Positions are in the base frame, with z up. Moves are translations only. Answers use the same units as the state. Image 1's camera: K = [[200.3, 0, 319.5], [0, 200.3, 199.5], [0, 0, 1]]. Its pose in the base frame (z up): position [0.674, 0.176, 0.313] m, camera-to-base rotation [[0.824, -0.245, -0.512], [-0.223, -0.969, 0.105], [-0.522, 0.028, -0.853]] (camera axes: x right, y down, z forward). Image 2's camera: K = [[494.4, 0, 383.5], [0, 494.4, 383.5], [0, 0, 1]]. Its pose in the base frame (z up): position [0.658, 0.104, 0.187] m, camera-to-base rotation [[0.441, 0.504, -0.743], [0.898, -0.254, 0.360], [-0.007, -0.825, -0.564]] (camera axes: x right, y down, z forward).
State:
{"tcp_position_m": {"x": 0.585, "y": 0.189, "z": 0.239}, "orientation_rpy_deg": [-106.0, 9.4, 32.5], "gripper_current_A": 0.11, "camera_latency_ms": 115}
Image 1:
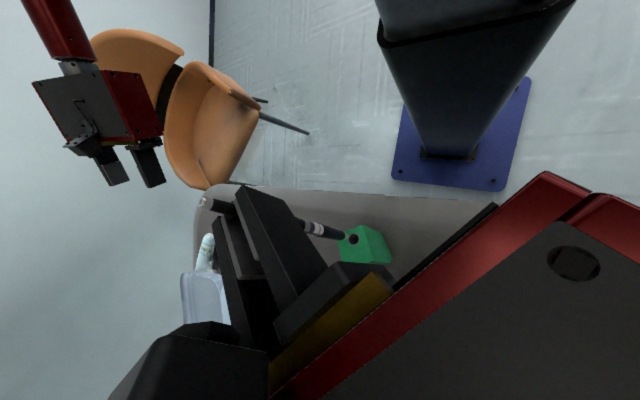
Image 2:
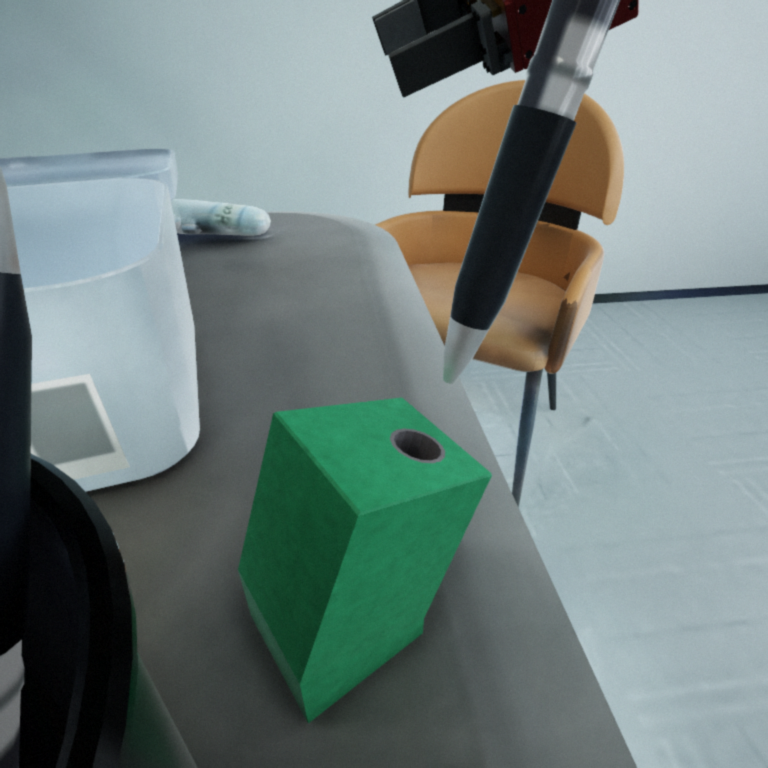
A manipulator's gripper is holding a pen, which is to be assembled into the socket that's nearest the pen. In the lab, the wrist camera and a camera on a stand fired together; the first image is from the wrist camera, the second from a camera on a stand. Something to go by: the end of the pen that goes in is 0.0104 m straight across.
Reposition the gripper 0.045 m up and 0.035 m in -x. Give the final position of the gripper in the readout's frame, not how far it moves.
{"x": 0.550, "y": 0.189, "z": 0.284}
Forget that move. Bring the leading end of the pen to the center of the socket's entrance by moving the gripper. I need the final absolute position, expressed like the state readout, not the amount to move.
{"x": 0.582, "y": 0.184, "z": 0.220}
